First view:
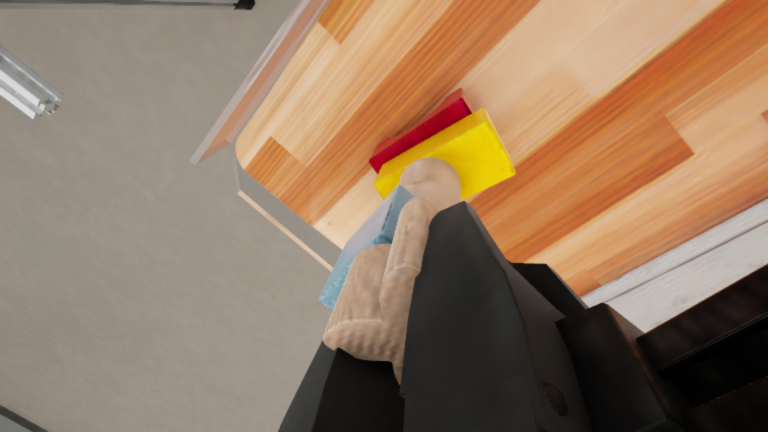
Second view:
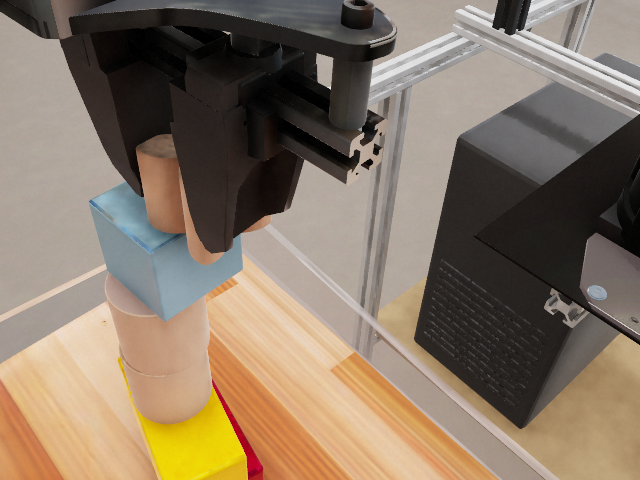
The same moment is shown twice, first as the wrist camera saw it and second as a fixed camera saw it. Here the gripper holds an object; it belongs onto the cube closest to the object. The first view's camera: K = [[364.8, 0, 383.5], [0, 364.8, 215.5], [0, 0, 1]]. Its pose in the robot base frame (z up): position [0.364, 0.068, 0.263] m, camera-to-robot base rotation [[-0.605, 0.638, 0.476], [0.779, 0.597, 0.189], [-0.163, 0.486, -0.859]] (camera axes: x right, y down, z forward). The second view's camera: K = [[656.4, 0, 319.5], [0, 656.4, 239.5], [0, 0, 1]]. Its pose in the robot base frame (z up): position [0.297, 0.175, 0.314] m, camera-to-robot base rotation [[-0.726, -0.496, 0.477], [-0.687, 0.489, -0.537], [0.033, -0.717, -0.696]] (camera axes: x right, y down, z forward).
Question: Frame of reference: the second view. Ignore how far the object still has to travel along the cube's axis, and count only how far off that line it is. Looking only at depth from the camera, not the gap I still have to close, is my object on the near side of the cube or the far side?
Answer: It's on the near side.
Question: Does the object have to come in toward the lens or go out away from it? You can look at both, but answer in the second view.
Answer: out
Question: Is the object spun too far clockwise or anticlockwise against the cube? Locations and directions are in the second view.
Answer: anticlockwise
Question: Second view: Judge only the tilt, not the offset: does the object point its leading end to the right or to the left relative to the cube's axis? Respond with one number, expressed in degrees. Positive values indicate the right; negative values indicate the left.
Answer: -0.7
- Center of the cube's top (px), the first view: [393, 303]
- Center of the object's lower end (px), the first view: [423, 260]
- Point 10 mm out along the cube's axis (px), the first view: [387, 333]
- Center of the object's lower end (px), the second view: [210, 219]
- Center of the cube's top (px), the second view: [163, 199]
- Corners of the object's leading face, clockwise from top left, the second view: [141, 220], [214, 176], [277, 218], [205, 268]
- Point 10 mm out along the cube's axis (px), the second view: [158, 171]
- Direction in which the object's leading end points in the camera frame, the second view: [-0.05, 0.71, 0.70]
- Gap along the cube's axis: 1 mm
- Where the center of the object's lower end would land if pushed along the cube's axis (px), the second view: [210, 221]
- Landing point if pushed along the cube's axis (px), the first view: [424, 259]
